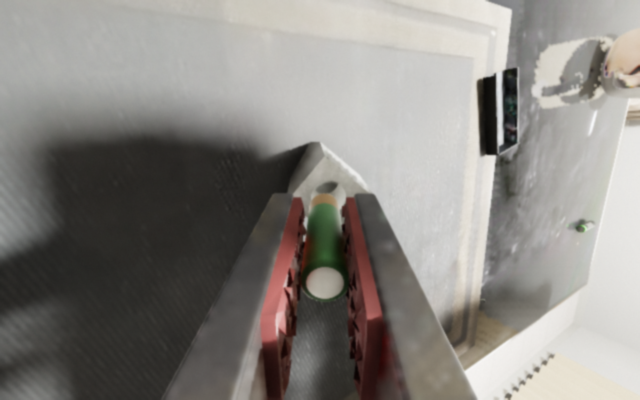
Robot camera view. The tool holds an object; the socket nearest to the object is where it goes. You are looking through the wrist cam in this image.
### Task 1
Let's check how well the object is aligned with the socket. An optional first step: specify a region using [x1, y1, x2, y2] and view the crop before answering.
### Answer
[270, 140, 380, 250]
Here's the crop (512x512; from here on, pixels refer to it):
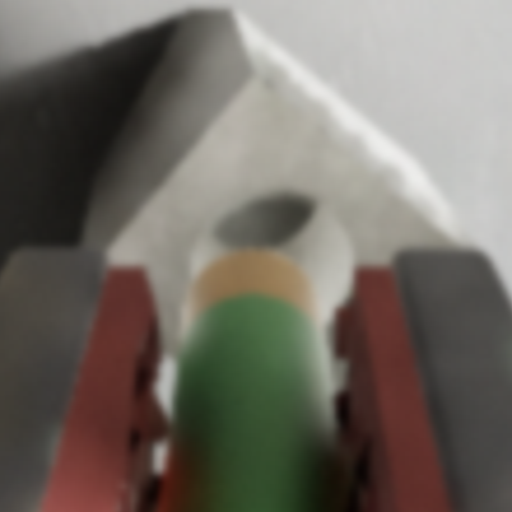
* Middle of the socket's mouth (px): (272, 268)
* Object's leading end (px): (252, 306)
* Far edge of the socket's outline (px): (287, 342)
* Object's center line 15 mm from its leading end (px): (253, 388)
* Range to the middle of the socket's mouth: 11.3 cm
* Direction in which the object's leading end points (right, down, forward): [0.01, -0.34, 0.94]
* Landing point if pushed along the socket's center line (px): (242, 246)
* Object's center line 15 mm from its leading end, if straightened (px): (265, 387)
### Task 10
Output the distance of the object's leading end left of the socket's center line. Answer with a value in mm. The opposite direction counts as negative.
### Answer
2.2
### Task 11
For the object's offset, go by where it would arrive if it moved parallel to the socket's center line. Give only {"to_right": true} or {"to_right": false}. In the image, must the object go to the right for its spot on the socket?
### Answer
{"to_right": true}
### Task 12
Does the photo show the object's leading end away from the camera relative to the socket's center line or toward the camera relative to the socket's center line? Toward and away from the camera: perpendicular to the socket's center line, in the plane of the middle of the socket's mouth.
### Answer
Toward
